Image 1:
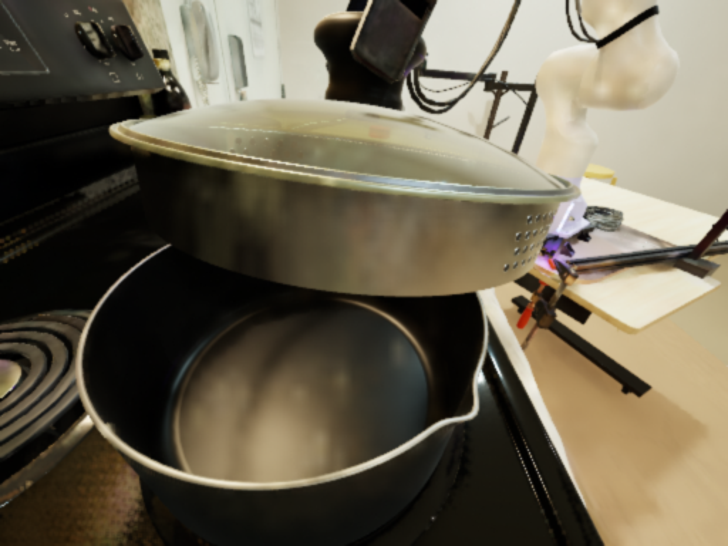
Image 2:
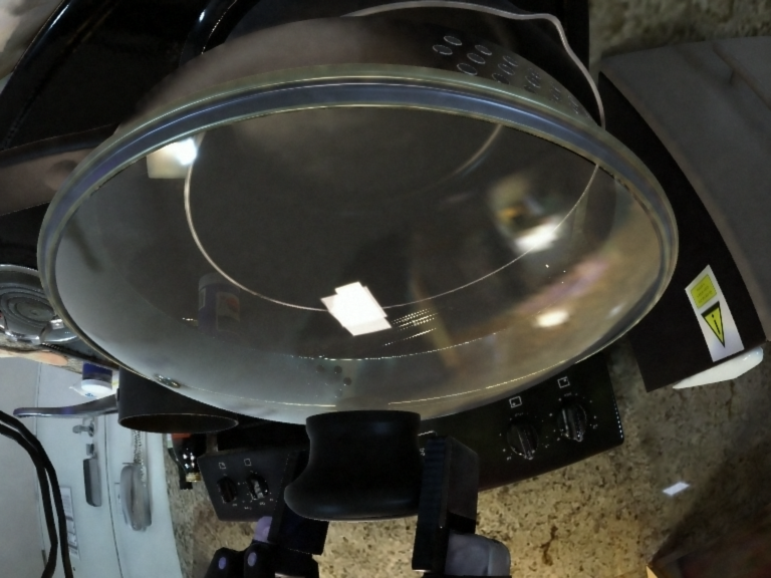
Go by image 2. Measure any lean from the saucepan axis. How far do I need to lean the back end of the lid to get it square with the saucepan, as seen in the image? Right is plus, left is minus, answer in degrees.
9°
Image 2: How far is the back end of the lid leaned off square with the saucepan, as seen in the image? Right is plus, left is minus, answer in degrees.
-9°
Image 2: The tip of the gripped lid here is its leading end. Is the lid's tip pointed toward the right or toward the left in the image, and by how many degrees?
Toward the right, 9°
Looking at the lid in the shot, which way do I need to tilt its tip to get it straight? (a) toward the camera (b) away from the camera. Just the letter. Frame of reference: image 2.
a
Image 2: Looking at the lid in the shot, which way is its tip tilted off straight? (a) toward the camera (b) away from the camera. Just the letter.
b
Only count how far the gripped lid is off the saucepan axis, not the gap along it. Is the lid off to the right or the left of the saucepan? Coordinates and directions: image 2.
It's off to the left.
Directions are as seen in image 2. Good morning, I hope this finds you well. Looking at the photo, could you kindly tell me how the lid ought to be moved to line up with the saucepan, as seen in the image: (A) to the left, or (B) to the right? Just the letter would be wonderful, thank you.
B
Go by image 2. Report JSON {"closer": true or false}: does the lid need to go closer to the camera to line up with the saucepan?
{"closer": false}
